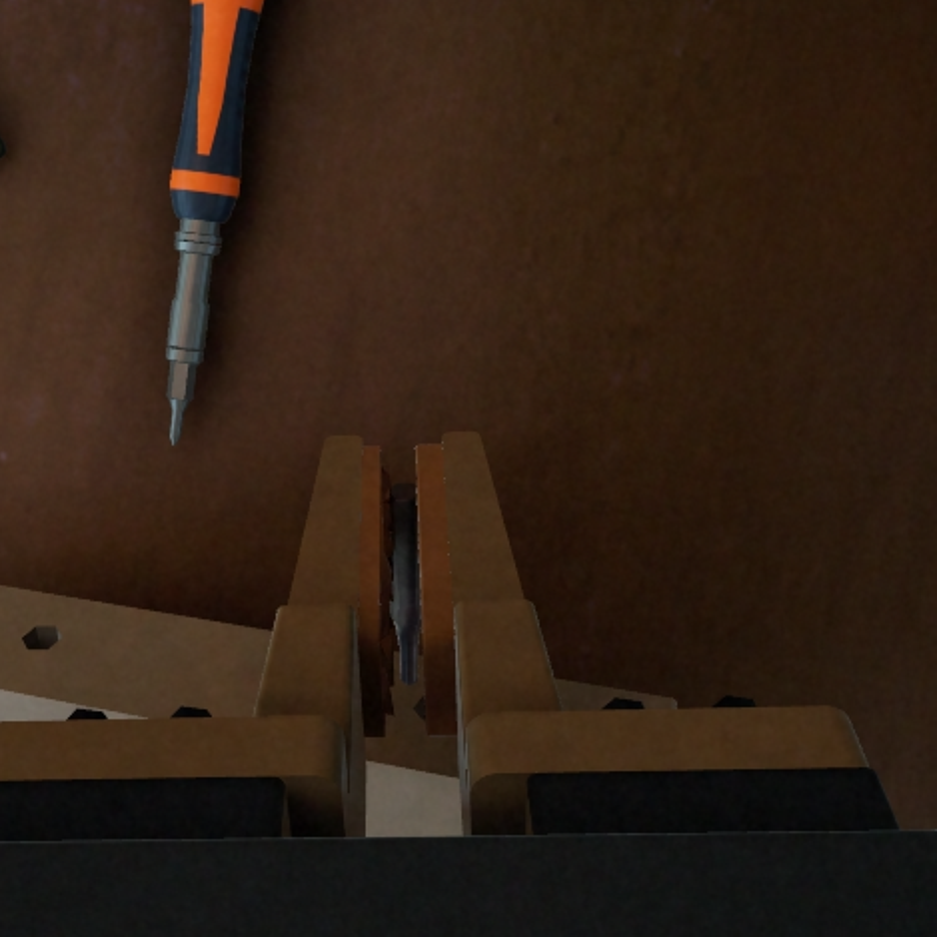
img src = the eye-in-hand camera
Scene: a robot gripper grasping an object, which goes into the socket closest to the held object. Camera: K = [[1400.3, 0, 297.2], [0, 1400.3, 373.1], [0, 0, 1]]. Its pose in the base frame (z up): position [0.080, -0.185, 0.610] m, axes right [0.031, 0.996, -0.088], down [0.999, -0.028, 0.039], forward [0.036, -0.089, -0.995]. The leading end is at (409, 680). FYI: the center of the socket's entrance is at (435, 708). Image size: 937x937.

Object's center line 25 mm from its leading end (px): (405, 512)
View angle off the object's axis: 49°
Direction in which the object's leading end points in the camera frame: [0.06, 0.88, 0.48]
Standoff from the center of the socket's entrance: 6 mm
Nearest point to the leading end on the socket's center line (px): (434, 669)
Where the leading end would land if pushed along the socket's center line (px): (411, 719)
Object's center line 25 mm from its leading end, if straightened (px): (403, 514)
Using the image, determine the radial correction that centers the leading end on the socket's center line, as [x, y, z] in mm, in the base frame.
[-0.9, 3.1, -1.7]
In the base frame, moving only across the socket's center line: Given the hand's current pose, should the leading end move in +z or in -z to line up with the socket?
-z
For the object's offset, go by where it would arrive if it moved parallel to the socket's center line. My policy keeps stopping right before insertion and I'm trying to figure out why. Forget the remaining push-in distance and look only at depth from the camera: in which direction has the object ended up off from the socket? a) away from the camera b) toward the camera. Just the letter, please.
b
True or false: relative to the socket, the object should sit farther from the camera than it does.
True
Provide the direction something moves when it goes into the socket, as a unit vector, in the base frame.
[0.89, 0.00, -0.46]
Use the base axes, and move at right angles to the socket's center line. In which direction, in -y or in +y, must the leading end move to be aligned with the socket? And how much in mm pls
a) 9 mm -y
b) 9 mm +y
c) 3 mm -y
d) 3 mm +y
d
